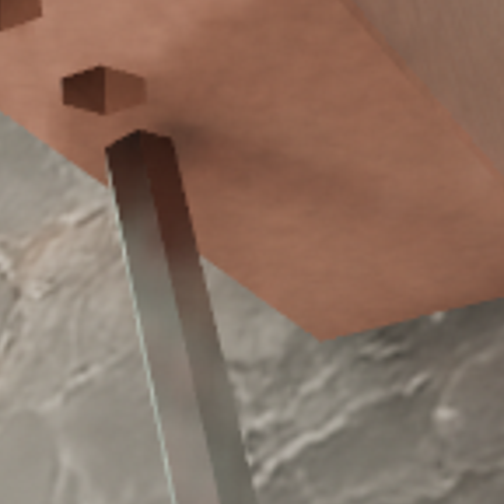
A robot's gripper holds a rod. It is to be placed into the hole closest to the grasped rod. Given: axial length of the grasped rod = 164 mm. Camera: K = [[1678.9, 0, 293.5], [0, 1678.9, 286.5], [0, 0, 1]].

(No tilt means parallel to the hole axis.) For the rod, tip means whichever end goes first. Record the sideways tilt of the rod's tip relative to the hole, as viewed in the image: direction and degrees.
Left, 7°
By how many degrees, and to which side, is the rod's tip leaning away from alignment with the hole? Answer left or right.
7 degrees, left
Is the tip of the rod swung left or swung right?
It's swung left.
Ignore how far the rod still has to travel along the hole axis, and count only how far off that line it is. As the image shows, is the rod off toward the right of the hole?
Yes
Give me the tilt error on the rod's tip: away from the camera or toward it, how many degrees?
Away from the camera, 15°
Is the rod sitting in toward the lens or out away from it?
out
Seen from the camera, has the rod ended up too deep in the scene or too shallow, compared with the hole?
Too deep
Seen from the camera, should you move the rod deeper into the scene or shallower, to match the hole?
Shallower
